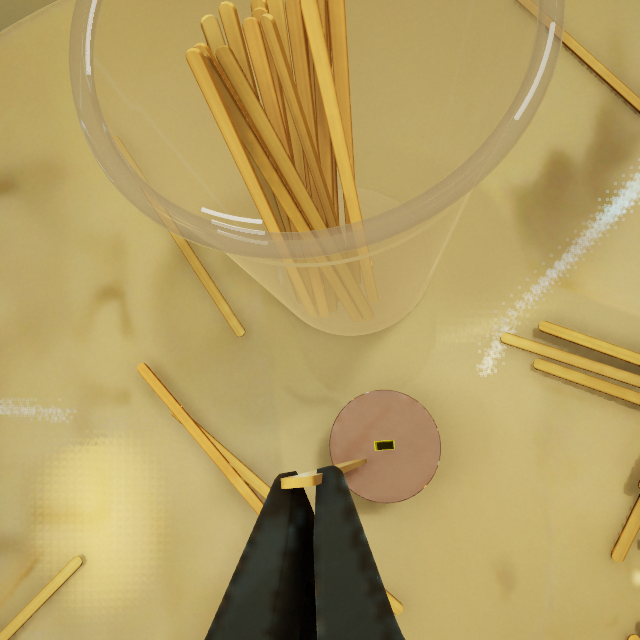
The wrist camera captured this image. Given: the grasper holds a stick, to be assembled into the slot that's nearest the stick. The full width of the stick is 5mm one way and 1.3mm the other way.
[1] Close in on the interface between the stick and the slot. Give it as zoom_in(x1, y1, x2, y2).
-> zoom_in(310, 400, 430, 520)
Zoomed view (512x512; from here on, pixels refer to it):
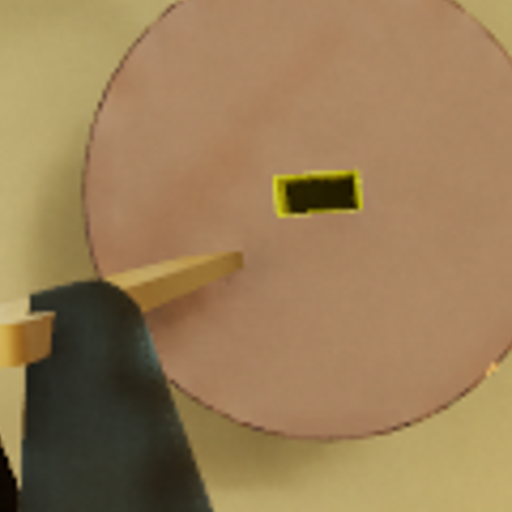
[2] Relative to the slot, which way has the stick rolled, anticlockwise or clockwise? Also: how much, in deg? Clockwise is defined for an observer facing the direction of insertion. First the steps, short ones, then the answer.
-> Across its leading end, its midline runs from (214, 253) to (216, 269)
Matched to the slot, that would run from (214, 253) to (215, 269)
So it's rolled about 1° anticlockwise
Answer: Anticlockwise, 1 degree
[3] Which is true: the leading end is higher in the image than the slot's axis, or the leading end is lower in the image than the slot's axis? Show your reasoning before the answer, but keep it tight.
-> Leading end at (215, 261), slot at (317, 193)
Gap along the axis ≈ 1.4 mm
Pushed straight in, it lands at (216, 261)
Its miss has a component of 68.1 px toward the bottom of the picture
Scale that way ≈ 12.0 px/mm
Offset = 68.1 / 12.0 = 5.7 mm
Answer: Lower
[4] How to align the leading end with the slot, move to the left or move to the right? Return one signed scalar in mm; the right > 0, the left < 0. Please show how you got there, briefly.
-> Leading end at (215, 261), slot at (317, 193)
Gap along the axis ≈ 1.4 mm
Pushed straight in, it lands at (216, 261)
Its miss has a component of 103.3 px to the left
Scale that way ≈ 11.71 px/mm
Offset = 103.3 / 11.71 = 8.8 mm
Answer: +8.8
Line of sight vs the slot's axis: 1 degree
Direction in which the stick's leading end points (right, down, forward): [0.13, 0.22, 0.97]
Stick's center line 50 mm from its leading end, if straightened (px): (175, 278)
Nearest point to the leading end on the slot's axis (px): (317, 193)
